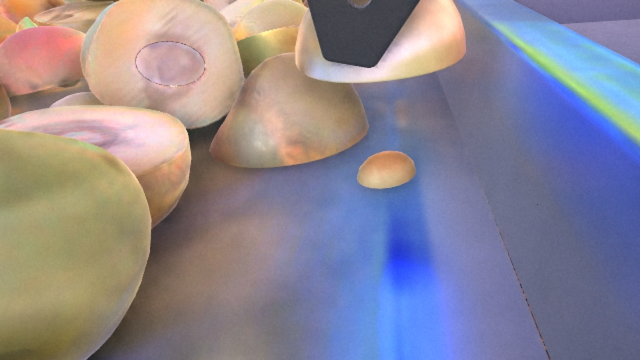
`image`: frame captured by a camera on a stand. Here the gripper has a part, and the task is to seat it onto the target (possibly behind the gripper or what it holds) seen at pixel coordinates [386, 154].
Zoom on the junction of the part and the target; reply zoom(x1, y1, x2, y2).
zoom(240, 0, 530, 290)
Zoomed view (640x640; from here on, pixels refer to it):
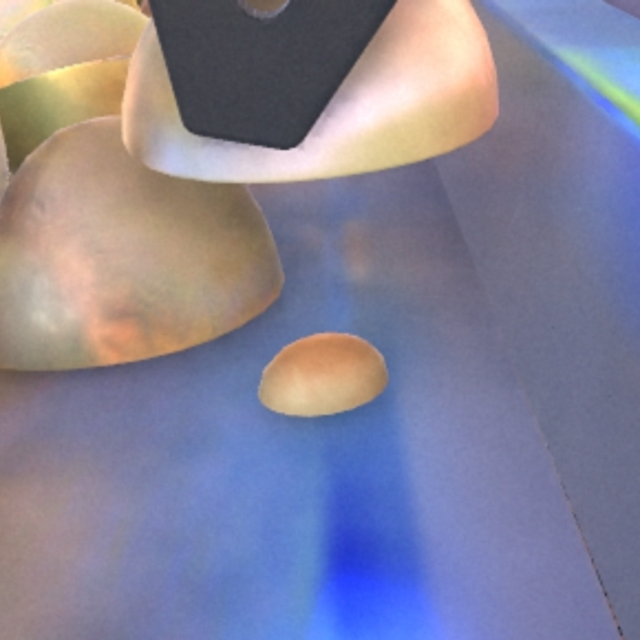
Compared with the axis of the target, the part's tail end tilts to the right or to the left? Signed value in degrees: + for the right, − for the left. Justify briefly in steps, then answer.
Bottom at (301, 121)
10 mm back along its center line: (299, 52)
If it were straight, that would be at (300, 51)
The difference has a component of 1.9 px to the left
At about 6.95 px/mm, that's 1.9 / 6.95 = 0.3 mm
Its tail end leans asin(0.3 / 10) = 2° that way, so its bottom points to the right
Answer: -2
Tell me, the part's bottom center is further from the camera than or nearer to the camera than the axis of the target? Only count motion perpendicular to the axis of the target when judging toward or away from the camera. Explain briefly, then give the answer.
Bottom at (301, 121), target at (324, 341)
Gap along the axis ≈ 35.6 mm
Pushed straight on, it lands at (303, 327)
Its miss has a component of 14.9 px further from the camera
Scale that way ≈ 2.83 px/mm
Offset = 14.9 / 2.83 = 5.3 mm
Answer: further
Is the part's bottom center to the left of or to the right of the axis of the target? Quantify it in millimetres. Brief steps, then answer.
Bottom at (301, 121), target at (324, 341)
Gap along the axis ≈ 35.6 mm
Pushed straight on, it lands at (303, 327)
Its miss has a component of 20.7 px to the left
Scale that way ≈ 5.88 px/mm
Offset = 20.7 / 5.88 = 3.5 mm
Answer: 3.5 mm left
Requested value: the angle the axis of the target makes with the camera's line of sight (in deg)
60
